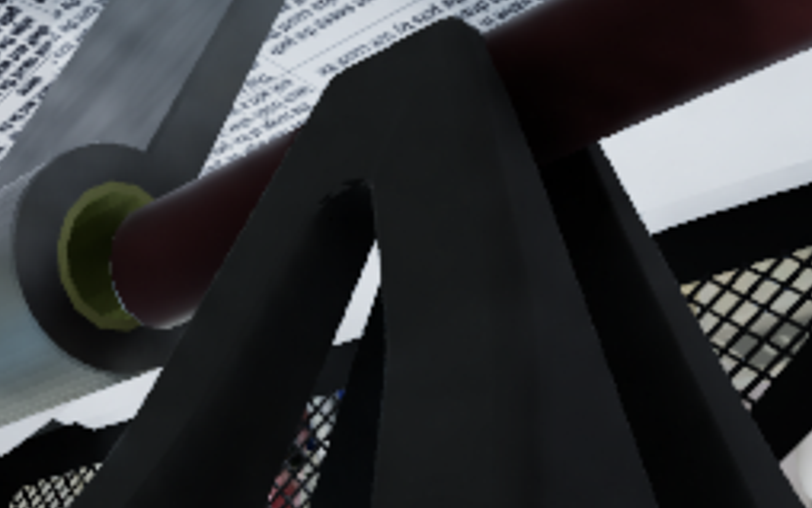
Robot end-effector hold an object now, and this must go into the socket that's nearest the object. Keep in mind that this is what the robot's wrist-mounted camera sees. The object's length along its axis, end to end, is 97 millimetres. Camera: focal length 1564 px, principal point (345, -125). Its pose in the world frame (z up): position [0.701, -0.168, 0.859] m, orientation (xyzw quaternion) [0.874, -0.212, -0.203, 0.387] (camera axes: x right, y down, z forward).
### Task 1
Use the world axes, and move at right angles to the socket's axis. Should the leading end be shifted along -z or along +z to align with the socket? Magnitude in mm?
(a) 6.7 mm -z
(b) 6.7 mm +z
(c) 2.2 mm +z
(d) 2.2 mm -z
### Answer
d

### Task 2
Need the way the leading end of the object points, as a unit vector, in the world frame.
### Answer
[-0.97, -0.23, 0.12]

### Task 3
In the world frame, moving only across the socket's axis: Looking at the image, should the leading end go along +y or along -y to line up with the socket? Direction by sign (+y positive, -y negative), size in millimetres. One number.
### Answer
1.3

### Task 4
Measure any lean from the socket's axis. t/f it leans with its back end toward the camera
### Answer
false

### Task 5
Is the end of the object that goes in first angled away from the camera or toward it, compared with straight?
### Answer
toward

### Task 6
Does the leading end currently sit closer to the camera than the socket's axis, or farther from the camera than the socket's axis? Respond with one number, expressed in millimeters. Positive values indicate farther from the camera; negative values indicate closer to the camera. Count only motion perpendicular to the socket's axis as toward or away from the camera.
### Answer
-0.6

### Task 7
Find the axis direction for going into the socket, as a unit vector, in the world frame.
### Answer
[-0.94, -0.34, 0.00]
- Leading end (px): (145, 271)
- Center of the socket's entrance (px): (119, 254)
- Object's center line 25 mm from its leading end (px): (330, 184)
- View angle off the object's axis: 43 degrees
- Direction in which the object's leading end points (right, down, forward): [-0.70, 0.44, 0.56]
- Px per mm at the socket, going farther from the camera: 9.0
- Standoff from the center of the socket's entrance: 3.9 mm
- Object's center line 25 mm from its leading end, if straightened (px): (300, 201)
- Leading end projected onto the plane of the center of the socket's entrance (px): (124, 281)
